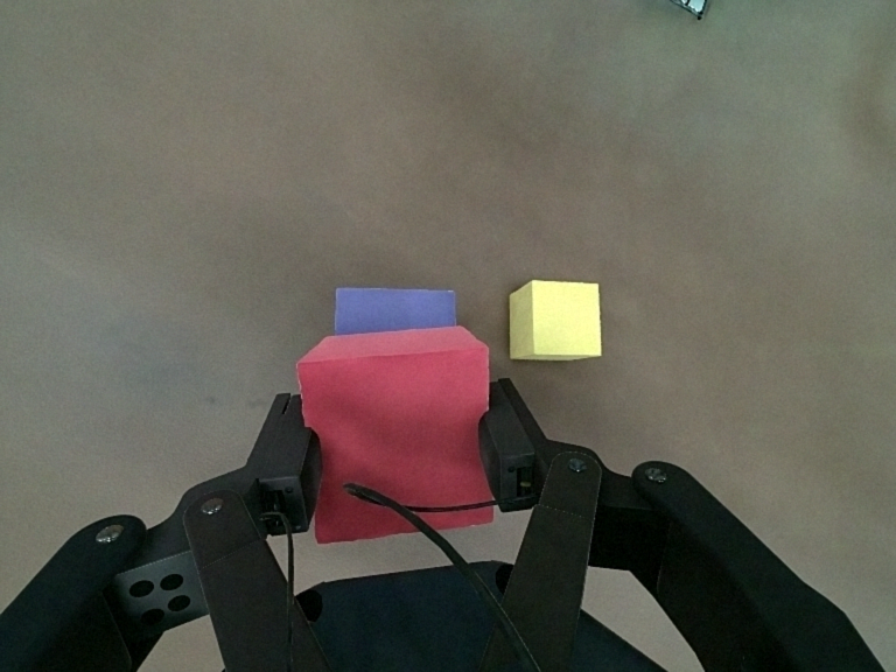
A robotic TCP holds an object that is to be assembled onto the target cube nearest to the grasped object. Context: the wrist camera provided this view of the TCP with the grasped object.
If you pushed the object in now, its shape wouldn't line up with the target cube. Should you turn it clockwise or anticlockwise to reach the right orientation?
Turn it clockwise.
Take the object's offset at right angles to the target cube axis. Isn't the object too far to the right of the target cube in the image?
Yes
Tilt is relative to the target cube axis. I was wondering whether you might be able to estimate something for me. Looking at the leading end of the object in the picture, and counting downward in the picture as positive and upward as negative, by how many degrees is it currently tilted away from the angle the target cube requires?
-16.0°
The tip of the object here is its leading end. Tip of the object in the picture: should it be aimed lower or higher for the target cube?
lower
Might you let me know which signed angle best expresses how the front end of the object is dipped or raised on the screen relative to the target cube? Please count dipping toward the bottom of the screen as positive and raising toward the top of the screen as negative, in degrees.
-16.0°
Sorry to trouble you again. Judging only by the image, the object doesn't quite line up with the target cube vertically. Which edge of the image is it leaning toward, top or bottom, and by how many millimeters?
Bottom, 21.5 mm
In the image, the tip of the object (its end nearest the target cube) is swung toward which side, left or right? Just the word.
right
